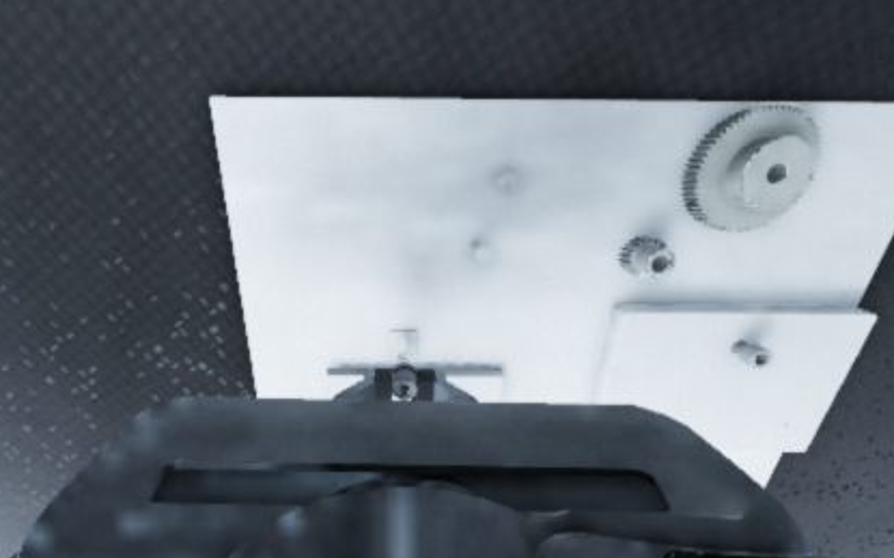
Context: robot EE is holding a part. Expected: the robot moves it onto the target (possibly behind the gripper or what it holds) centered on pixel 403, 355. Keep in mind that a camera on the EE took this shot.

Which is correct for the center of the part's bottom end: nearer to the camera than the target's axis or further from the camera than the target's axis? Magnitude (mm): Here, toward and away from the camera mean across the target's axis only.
0.1 mm further
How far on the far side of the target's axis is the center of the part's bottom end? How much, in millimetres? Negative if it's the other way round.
+0.1
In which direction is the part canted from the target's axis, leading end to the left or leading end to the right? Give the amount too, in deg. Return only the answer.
1° right
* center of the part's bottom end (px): (404, 373)
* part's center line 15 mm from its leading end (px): (404, 390)
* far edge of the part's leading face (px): (404, 383)
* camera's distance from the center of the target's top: 22.4 cm
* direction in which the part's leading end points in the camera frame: [0.02, -0.43, 0.90]
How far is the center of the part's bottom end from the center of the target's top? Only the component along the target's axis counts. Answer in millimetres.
Can't tell exactly from this far: probably 6 to 30 mm. A closer look would settle it.
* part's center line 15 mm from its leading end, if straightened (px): (404, 388)
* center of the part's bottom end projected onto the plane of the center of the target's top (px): (404, 355)
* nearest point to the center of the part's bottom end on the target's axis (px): (404, 372)
